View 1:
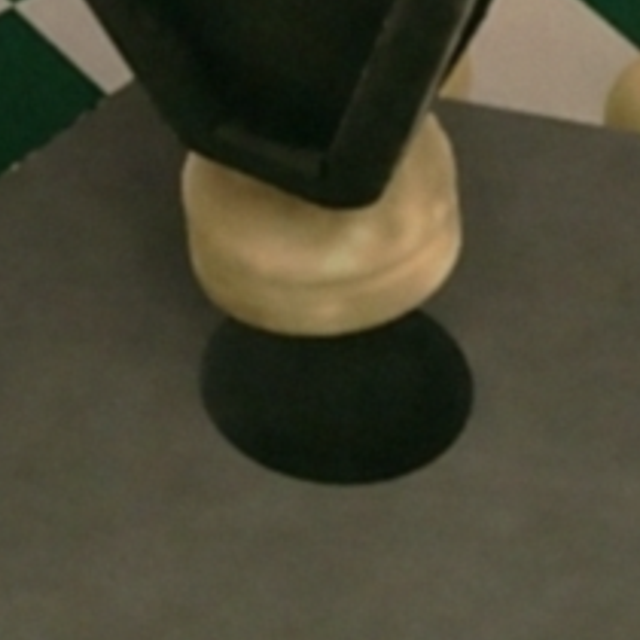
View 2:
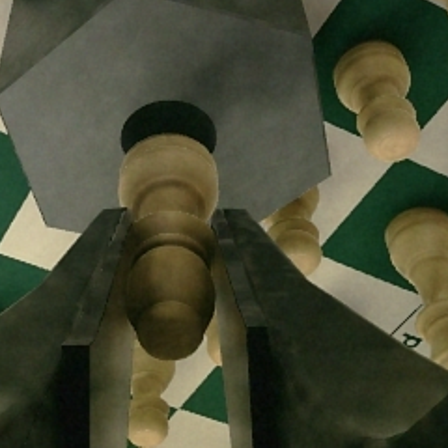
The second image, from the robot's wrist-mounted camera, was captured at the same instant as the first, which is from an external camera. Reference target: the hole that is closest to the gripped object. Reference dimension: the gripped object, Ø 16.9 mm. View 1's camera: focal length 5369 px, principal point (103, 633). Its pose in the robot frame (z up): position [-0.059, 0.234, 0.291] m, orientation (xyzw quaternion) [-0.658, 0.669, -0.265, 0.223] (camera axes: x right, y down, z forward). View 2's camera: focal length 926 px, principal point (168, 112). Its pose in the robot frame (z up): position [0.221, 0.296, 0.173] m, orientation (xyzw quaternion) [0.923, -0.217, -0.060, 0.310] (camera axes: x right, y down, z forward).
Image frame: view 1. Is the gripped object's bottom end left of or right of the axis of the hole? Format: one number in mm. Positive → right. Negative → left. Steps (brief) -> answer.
Leading end at (325, 246), hole at (336, 383)
Gap along the axis ≈ 12.1 mm
Pushed straight in, it lands at (310, 378)
Its miss has a component of 26.1 px left
Scale that way ≈ 15.48 px/mm
Offset = 26.1 / 15.48 = 1.7 mm
=> -1.7
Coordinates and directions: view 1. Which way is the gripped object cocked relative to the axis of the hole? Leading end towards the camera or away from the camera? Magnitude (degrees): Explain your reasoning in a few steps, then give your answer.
If it were straight, the gripped object would be seen about 45° from end-on
It's seen about 48° from end-on
Its tail end leans 48 - 45 = 3° away from the camera, so its leading end points towards the camera
=> Towards, 3°
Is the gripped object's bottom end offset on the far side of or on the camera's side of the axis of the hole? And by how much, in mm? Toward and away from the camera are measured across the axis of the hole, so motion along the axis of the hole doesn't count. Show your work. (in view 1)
View 1: leading end at (325, 246), hole at (336, 383)
View 2: leading end at (168, 175), hole at (168, 139)
Let g be the gap along the axis, d the offset away from view 1's camera, and s the offset to the right in view 1
s ≈ -1.7 mm
In view 1 it looks 8.5 mm out along the axis: 0.69 g + 0.73 d = 8.5
In view 2 it looks -0.3 mm across the axis (right is positive): 0.96 d + 0.27 s = -0.3
Solving: g = 12.1 mm, d = 0.2 mm
=> Far side, 0.2 mm
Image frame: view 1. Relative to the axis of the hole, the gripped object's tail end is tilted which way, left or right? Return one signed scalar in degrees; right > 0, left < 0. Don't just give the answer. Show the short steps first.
Leading end at (325, 246)
10 mm back along its center line: (312, 127)
If it were straight, that would be at (338, 132)
The difference has a component of 26.5 px left
At about 16.25 px/mm, that's 26.5 / 16.25 = 1.6 mm
Its tail end leans asin(1.6 / 10) = 9° that way, so its leading end points right
=> -9
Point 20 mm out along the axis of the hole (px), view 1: (363, 162)
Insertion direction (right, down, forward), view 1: [-0.05, 0.65, 0.76]
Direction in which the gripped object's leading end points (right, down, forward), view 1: [0.11, 0.68, 0.72]
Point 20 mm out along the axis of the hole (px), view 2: (171, 213)
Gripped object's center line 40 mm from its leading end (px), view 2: (170, 328)
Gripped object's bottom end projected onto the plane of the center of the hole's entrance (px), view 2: (166, 132)
